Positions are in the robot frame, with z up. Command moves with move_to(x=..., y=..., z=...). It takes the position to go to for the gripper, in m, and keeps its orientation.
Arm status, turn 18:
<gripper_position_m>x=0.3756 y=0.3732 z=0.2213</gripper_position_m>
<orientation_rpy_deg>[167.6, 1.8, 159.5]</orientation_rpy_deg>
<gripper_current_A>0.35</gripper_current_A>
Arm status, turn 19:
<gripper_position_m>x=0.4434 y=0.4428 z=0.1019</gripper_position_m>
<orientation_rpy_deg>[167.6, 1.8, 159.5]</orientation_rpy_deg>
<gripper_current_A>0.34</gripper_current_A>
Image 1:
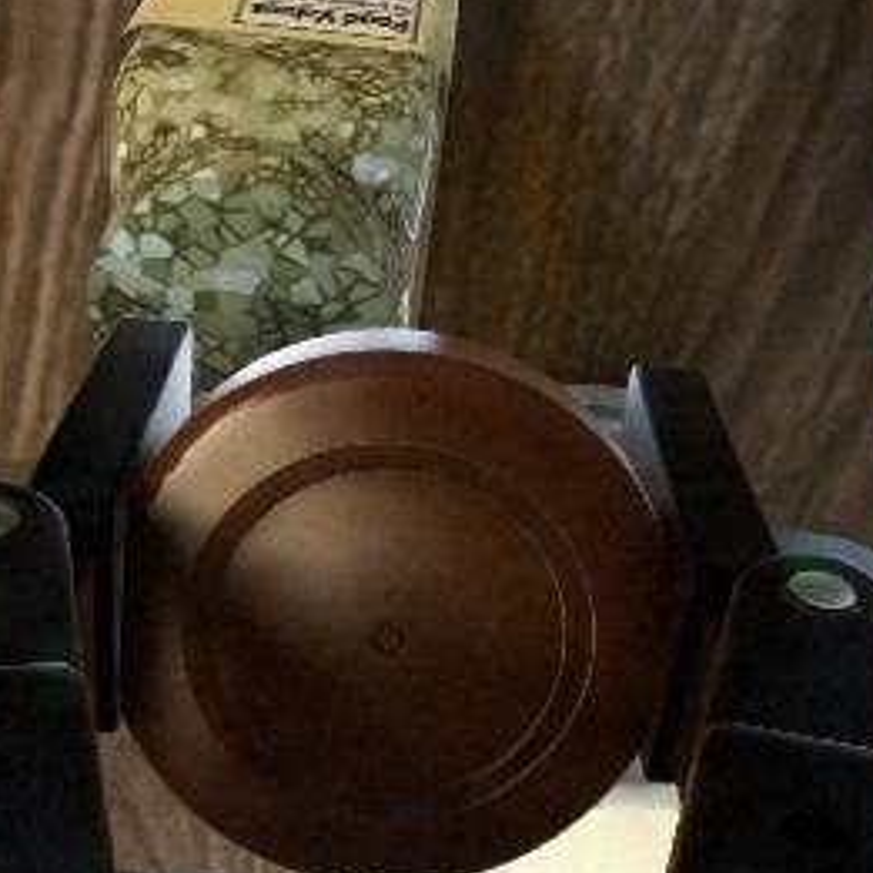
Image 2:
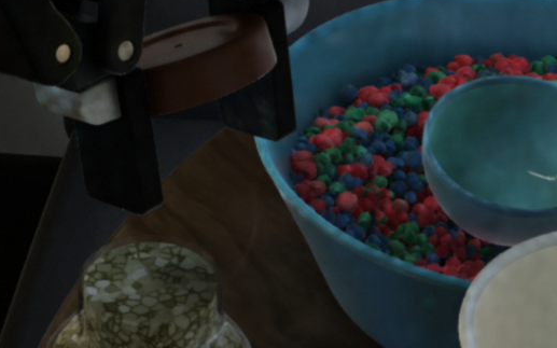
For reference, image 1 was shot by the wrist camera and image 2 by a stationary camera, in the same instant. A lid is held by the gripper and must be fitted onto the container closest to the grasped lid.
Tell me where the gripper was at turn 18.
x=0.3756 y=0.3732 z=0.2213
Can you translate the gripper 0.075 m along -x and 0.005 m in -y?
move_to(x=0.3684, y=0.4378, z=0.1019)
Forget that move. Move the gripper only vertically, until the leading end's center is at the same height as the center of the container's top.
move_to(x=0.4434, y=0.4428, z=0.0565)
